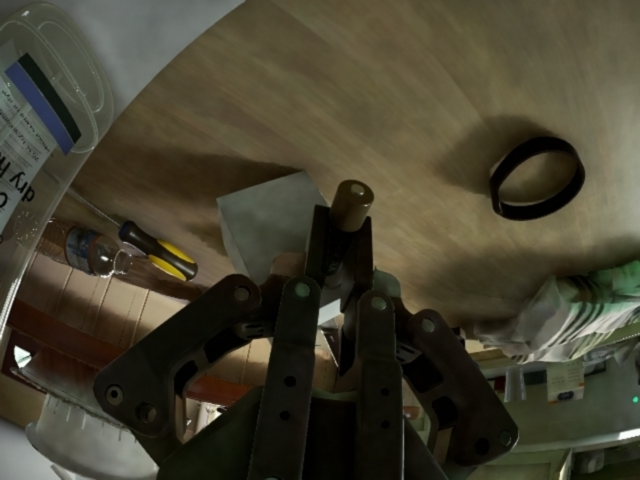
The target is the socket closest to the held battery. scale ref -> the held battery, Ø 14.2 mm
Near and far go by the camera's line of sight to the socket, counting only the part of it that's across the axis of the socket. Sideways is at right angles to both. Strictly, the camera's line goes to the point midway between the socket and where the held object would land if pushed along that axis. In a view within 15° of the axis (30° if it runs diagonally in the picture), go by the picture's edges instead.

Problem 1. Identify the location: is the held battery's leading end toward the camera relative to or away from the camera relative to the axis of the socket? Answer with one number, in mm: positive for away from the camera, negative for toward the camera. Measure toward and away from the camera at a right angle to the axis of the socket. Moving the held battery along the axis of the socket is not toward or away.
2
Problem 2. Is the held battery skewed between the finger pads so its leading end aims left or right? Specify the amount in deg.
1 degree left
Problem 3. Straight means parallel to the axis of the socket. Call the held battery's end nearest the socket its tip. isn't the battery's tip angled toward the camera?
yes
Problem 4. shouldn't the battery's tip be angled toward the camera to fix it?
no
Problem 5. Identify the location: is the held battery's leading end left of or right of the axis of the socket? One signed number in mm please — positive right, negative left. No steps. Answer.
-3
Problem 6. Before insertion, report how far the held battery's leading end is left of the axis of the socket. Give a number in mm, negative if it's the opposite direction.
3
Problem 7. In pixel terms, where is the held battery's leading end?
[326, 264]
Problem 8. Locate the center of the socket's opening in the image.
[329, 271]
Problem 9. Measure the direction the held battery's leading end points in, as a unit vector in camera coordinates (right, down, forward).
[-0.22, 0.61, 0.76]
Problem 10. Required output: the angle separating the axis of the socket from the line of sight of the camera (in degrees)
26
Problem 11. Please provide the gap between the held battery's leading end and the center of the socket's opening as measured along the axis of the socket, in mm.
1
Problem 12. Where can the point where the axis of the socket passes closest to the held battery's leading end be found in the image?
[329, 270]
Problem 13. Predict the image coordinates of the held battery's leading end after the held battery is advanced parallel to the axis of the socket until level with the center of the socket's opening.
[325, 266]
